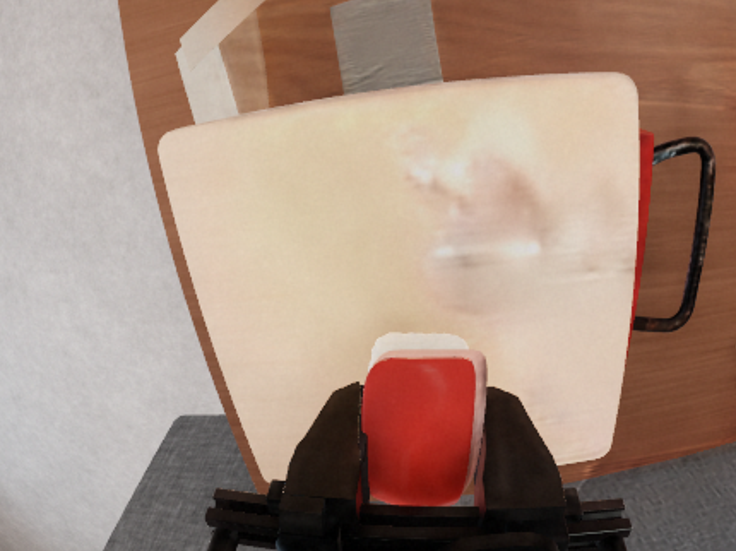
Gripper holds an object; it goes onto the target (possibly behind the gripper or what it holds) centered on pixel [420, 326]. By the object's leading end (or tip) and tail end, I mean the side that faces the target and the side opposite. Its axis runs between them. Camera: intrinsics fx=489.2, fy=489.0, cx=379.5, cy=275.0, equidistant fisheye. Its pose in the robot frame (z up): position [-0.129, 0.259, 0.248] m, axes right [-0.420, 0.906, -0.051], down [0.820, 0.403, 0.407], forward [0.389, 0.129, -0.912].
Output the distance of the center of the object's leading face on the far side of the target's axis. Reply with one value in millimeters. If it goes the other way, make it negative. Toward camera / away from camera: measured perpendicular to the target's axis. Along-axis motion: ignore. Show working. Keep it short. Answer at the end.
Leading end at (419, 396), target at (420, 326)
Gap along the axis ≈ 26.7 mm
Pushed straight on, it lands at (418, 349)
Its miss has a component of 22.5 px to the far side
Scale that way ≈ 2.48 px/mm
Offset = 22.5 / 2.48 = 9.1 mm
=> 9.1

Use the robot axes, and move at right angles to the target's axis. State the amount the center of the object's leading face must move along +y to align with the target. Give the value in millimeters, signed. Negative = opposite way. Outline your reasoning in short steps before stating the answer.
Move right ≈ 1.0 mm, along [-0.48, 0.88, 0.00]
Move to the far side ≈ -9.0 mm, along [0.88, 0.48, 0.00]
y: 1.0 × 0.88 + -9.0 × 0.48 = -3.4 mm
=> -3.4

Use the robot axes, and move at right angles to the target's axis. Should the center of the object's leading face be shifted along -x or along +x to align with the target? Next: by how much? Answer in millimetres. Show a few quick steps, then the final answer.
Move right ≈ 1.0 mm, along [-0.48, 0.88, 0.00]
Move to the far side ≈ -9.0 mm, along [0.88, 0.48, 0.00]
x: 1.0 × -0.48 + -9.0 × 0.88 = -8.4 mm
=> 8.4 mm -x

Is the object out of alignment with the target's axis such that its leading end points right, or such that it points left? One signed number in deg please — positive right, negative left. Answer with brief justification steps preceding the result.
Leading end at (419, 396)
30 mm back along its center line: (417, 470)
If it were straight, that would be at (421, 468)
The difference has a component of 3.3 px left
At about 3.96 px/mm, that's 3.3 / 3.96 = 0.8 mm
Its tail end leans asin(0.8 / 30) = 2° that way, so its leading end points right
=> 2

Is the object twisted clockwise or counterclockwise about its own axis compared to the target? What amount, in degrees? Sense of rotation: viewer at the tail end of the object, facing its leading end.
7° clockwise

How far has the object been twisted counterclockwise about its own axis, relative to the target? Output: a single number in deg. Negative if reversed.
-7

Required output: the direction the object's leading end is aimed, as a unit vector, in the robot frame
[-0.03, 0.01, -1.00]

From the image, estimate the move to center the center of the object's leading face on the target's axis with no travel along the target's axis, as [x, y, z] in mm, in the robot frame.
[-8.4, -3.5, 0.0]

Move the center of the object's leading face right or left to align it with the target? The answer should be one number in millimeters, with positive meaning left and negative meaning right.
-1.0

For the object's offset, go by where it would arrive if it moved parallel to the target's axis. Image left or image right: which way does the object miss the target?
Image left

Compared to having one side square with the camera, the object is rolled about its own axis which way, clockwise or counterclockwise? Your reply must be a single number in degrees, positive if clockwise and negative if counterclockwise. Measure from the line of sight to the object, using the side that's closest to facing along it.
1

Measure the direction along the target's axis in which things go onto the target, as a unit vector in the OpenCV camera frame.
[0.05, -0.41, 0.91]

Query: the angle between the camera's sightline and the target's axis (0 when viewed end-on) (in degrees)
30

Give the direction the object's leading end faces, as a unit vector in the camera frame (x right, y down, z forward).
[0.08, -0.43, 0.90]
